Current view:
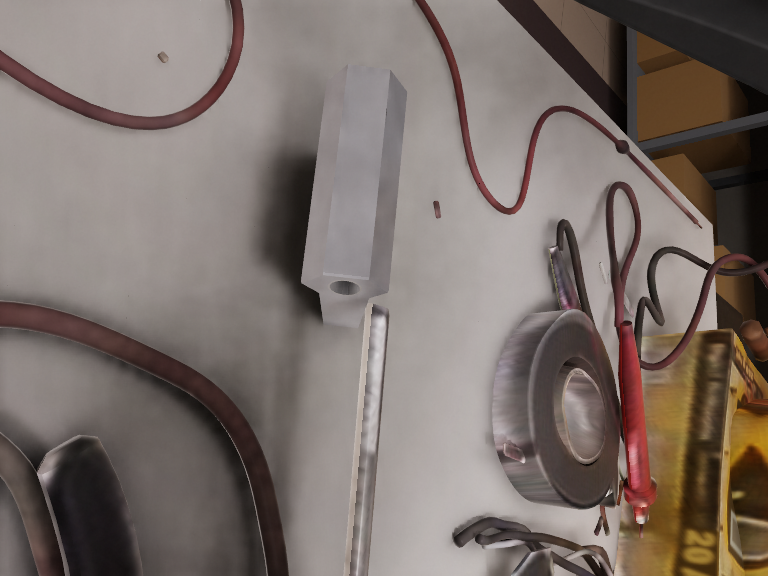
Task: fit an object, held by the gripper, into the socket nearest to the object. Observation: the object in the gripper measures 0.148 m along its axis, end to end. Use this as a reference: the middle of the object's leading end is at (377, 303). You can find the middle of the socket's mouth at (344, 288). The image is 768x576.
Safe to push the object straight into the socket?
Not yet. Swing the object's rear end 5° towards the camera, pivoting on its leading end. Shift the object 8.0 mm left and 4.5 mm towards the camera. Then slide it straight in.
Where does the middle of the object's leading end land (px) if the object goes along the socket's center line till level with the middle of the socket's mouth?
(378, 296)
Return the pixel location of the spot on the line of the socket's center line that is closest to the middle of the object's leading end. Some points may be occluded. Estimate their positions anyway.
(344, 294)
